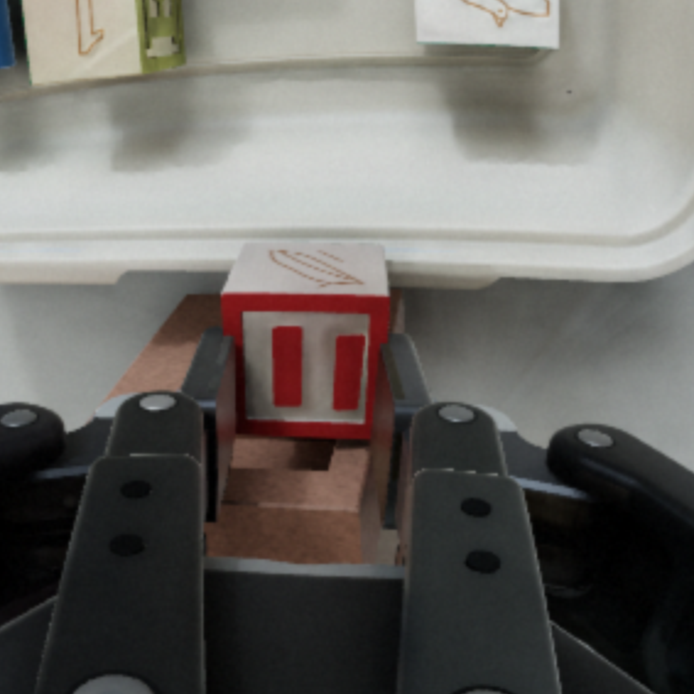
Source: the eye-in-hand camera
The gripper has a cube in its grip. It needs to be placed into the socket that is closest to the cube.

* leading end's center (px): (309,399)
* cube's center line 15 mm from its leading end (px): (309,334)
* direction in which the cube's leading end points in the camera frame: [0.04, 0.85, 0.53]
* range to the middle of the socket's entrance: 15.7 cm
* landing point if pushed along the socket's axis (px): (311,414)
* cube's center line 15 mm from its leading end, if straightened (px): (302,335)

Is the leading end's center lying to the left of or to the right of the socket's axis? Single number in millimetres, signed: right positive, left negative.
10.7

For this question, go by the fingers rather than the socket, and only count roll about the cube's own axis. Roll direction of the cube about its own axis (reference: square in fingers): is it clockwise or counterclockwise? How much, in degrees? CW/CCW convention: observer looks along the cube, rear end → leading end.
clockwise, 3°

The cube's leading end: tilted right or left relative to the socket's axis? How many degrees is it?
left, 6°

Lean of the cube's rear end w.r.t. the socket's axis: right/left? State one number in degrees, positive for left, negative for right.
-6

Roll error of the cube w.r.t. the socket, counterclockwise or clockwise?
counterclockwise

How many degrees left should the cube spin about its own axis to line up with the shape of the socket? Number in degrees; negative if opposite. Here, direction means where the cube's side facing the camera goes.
8
